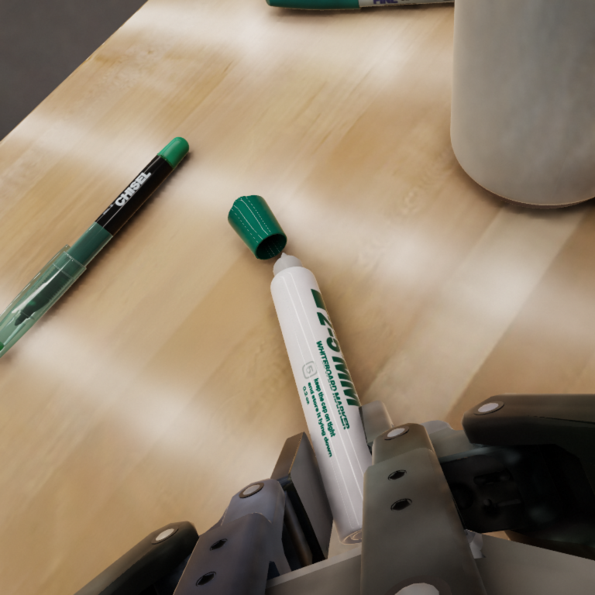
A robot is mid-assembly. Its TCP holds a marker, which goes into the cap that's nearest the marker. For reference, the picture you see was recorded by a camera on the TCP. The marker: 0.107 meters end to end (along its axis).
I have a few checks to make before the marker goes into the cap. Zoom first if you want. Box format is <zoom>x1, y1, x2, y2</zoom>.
<zoom>190, 200, 350, 360</zoom>
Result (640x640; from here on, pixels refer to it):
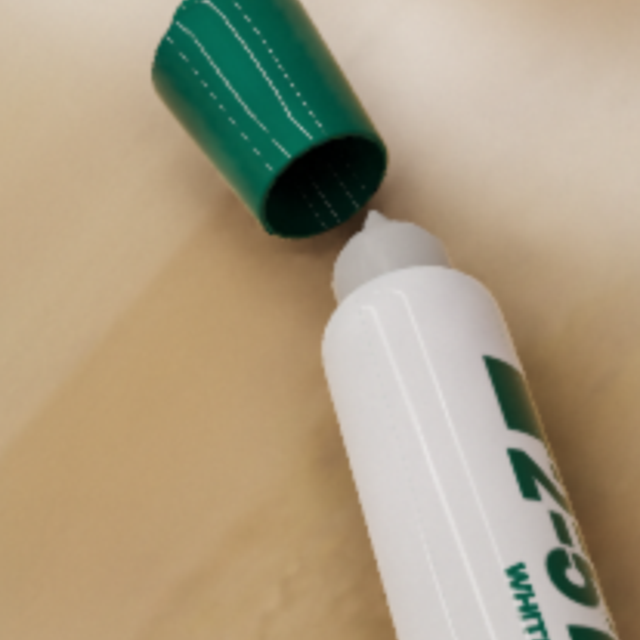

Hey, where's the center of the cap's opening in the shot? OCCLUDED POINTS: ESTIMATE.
(325, 187)

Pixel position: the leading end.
(373, 214)

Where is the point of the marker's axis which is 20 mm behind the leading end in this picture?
(419, 361)

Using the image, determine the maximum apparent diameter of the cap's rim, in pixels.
135

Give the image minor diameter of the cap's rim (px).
77

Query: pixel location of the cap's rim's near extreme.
(301, 154)

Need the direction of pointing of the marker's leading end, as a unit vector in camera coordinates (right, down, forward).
[-0.24, -0.75, 0.62]

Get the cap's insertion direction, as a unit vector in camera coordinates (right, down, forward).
[-0.50, -0.73, 0.47]

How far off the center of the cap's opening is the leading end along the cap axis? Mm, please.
5.1 mm

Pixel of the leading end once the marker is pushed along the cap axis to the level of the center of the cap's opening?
(348, 179)

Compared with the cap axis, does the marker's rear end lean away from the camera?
No

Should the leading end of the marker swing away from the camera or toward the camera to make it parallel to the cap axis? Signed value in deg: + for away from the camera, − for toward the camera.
-12

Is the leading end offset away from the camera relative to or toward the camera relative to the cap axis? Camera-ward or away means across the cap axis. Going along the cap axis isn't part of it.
Away

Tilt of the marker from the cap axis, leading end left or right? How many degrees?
13° right

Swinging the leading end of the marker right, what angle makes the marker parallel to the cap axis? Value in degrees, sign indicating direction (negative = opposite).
-13
